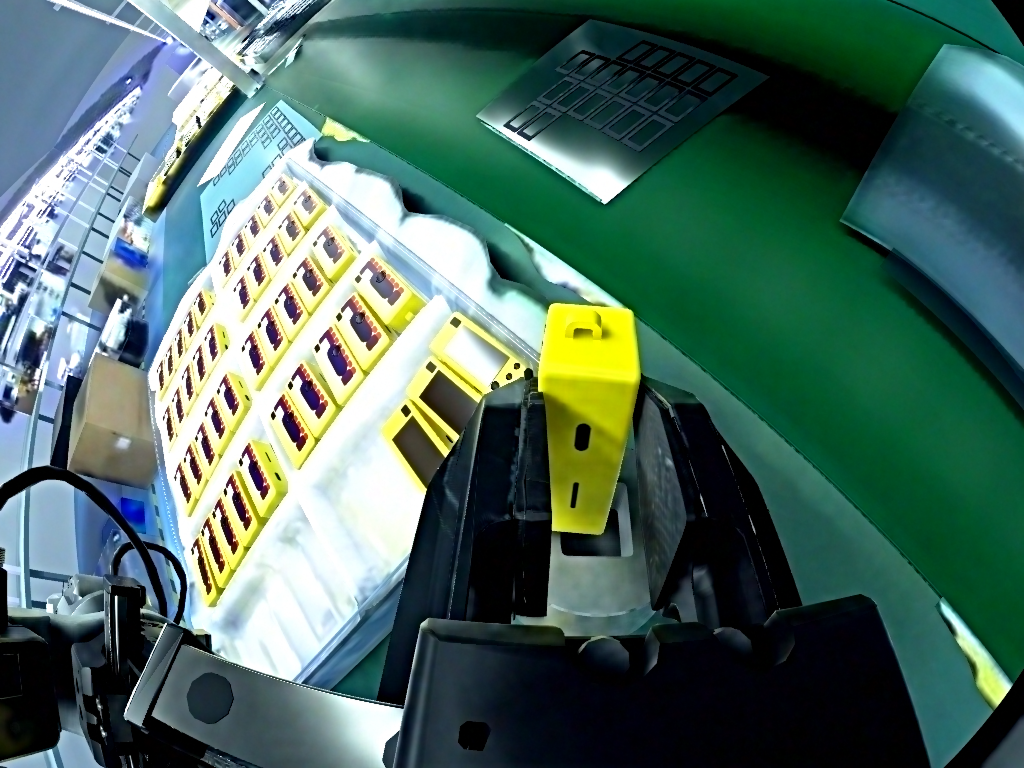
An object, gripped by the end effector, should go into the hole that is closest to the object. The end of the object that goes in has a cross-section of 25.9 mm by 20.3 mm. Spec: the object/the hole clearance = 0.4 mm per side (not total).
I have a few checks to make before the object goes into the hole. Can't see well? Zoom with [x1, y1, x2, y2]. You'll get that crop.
[250, 240, 680, 670]
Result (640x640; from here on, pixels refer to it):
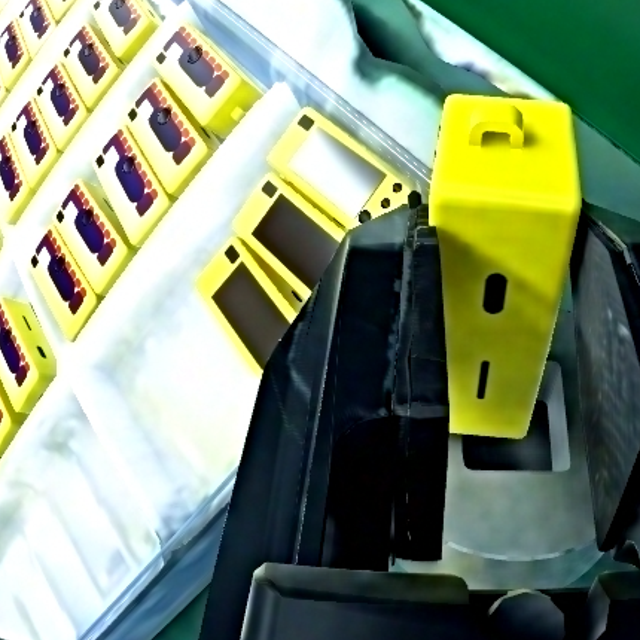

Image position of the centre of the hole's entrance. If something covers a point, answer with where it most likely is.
(514,412)

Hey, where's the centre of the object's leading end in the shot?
(479,385)

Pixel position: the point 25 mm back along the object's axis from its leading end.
(489,305)

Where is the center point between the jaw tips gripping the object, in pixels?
(494,212)

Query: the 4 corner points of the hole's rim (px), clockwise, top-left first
(462,358), (559,361), (571,471), (461,469)

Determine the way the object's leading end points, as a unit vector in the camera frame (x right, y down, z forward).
[0.03, 0.75, 0.66]

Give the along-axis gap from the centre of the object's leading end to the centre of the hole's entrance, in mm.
1

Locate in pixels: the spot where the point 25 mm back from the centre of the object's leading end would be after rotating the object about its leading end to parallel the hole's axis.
(492,306)

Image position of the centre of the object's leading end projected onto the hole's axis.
(515,408)

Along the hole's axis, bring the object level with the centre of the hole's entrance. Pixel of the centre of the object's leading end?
(478,389)

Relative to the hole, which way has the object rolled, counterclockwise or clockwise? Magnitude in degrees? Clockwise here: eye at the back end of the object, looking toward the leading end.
5° clockwise

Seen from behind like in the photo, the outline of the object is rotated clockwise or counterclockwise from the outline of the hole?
clockwise

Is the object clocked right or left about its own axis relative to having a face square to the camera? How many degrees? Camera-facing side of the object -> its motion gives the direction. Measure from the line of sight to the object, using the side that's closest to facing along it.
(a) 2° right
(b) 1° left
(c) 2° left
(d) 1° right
a

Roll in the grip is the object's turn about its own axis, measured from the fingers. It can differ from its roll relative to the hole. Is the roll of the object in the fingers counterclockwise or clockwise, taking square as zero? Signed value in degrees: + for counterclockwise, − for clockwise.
-5

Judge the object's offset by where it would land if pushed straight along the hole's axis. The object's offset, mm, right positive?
-8 mm

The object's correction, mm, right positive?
8 mm

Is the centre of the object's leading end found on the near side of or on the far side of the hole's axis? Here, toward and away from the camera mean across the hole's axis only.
far side

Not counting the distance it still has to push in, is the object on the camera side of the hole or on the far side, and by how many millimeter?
On the far side, 4 mm.

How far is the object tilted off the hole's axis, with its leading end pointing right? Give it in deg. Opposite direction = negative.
1
